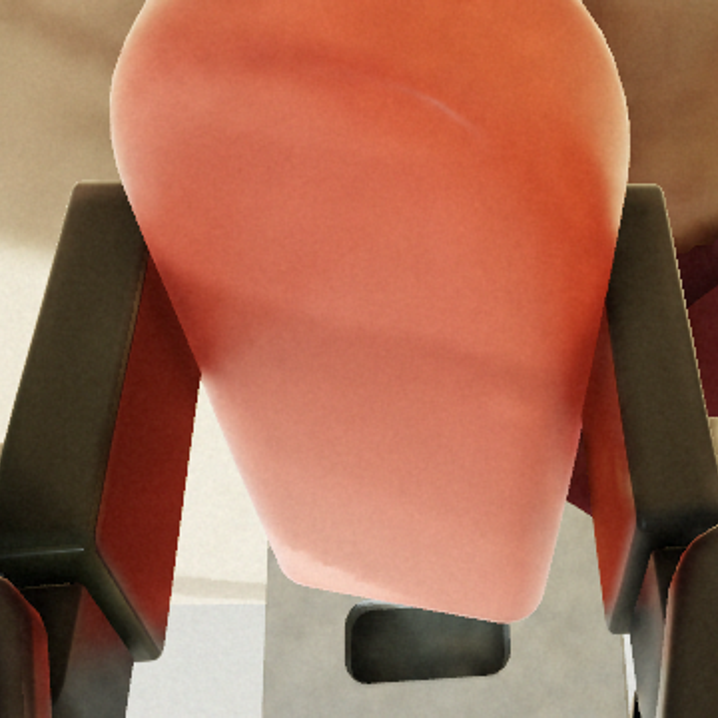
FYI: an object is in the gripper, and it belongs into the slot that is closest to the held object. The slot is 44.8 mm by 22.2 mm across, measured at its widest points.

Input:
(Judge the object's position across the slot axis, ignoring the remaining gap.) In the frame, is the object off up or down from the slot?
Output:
up

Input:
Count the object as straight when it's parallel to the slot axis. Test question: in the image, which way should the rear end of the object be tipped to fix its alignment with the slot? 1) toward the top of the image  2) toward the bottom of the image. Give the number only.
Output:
2

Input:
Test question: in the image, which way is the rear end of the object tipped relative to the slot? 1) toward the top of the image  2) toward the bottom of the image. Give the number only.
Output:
1
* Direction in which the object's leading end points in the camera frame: [-0.13, 0.48, 0.87]
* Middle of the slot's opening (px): (428, 637)
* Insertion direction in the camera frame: [-0.16, 0.34, 0.93]
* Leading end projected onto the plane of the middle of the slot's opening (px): (422, 620)

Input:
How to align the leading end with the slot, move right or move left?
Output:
Right

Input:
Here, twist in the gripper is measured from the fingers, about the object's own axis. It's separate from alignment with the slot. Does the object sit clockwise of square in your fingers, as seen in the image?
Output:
Yes

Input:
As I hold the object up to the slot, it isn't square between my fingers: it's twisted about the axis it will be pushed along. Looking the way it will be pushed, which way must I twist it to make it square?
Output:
Counterclockwise

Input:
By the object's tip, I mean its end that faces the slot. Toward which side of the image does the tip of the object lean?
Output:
Right

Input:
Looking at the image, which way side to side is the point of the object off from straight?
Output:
Right

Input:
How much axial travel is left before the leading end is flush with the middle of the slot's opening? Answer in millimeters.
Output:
Hard to tell from nearly end-on: about 99 to 130 mm. A look from the side would help.

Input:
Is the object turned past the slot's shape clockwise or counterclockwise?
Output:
clockwise

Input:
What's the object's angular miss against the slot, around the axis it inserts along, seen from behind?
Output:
14 degrees clockwise
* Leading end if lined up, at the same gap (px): (427, 571)
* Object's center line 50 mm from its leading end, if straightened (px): (414, 471)
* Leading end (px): (418, 543)
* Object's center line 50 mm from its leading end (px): (406, 409)
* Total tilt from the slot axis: 9 degrees
